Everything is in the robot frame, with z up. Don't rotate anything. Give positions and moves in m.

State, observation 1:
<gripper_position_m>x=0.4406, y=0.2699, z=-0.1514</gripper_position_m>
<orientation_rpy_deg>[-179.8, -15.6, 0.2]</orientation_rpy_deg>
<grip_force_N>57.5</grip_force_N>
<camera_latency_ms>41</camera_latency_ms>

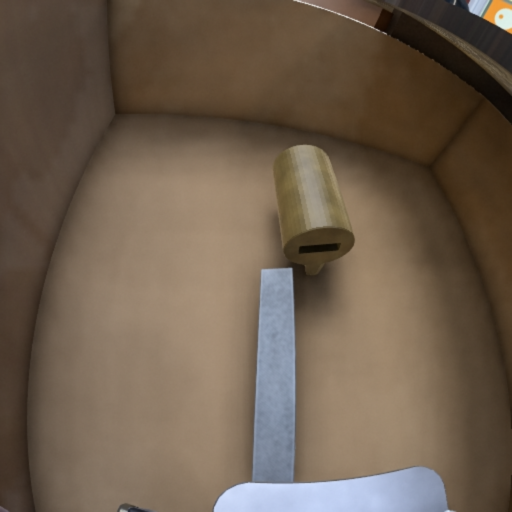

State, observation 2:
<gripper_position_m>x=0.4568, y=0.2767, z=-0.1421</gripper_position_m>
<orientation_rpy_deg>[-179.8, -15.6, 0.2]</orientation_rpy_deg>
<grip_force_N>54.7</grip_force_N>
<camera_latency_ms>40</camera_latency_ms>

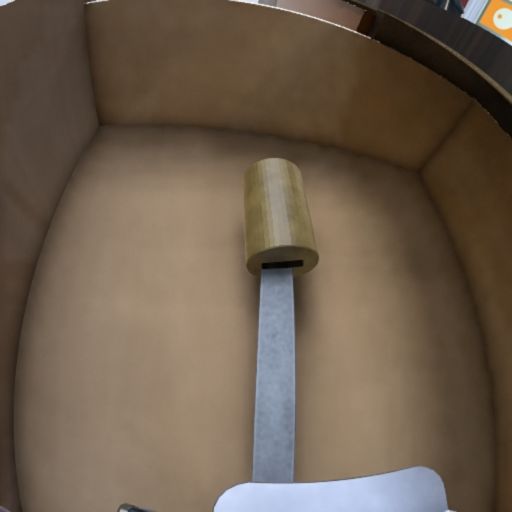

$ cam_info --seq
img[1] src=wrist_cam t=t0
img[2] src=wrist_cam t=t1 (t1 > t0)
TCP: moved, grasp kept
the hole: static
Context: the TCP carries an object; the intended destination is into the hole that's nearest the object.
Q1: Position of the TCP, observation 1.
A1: x=0.4406, y=0.2699, z=-0.1514
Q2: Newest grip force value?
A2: 54.7 N
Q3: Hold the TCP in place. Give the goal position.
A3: x=0.4568, y=0.2767, z=-0.1421
